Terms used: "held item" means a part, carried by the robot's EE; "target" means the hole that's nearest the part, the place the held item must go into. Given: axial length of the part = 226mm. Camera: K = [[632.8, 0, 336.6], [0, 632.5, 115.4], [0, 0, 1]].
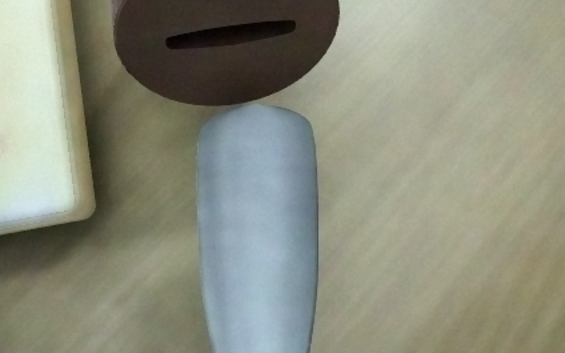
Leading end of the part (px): [256, 106]
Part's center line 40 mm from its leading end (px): [259, 294]
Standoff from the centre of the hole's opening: 10.6 mm
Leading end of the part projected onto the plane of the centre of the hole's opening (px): [247, 68]
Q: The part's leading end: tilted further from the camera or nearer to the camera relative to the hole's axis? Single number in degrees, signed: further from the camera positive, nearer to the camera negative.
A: 1.8
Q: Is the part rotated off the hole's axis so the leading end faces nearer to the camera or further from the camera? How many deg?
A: Further, 1.8°
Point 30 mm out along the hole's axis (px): [261, 157]
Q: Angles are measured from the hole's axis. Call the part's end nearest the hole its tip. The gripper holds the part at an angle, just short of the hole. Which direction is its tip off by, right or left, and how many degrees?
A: Right, 10.3 degrees
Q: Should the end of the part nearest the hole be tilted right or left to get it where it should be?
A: left
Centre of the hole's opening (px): [232, 35]
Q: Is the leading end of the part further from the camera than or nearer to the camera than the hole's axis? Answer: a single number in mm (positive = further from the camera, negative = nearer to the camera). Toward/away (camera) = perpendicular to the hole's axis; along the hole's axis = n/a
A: 10.6
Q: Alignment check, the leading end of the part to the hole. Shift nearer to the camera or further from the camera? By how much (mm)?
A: Nearer, 10.6 mm
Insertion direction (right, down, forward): [-0.26, -0.78, 0.57]
